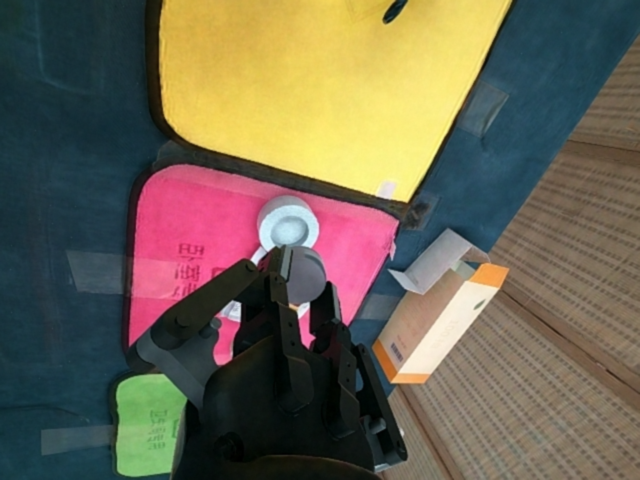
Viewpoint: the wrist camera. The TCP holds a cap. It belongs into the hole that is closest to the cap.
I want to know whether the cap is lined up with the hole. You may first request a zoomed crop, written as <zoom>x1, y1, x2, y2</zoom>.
<zoom>260, 150, 400, 290</zoom>
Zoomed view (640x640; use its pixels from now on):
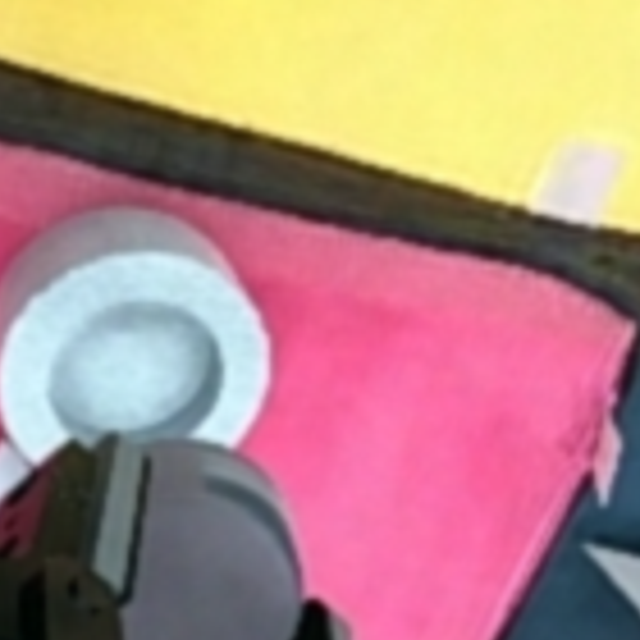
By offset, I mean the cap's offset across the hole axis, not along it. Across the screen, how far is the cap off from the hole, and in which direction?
4 mm to the left
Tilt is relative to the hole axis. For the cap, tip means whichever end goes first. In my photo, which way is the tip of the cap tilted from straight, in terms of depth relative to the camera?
Away from the camera
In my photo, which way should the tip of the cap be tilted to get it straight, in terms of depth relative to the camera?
Toward the camera
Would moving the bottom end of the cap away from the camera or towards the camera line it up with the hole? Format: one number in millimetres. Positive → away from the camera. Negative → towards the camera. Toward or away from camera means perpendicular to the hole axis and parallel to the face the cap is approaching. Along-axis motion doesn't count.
13
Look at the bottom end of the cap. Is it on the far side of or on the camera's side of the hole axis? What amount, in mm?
camera's side, 13 mm
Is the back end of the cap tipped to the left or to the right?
left
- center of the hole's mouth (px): [137, 381]
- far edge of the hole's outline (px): [162, 450]
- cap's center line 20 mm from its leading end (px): [181, 606]
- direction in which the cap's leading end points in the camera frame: [-0.11, -0.41, 0.91]
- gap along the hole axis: 77 mm
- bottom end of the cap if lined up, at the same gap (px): [216, 589]
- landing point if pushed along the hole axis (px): [104, 338]
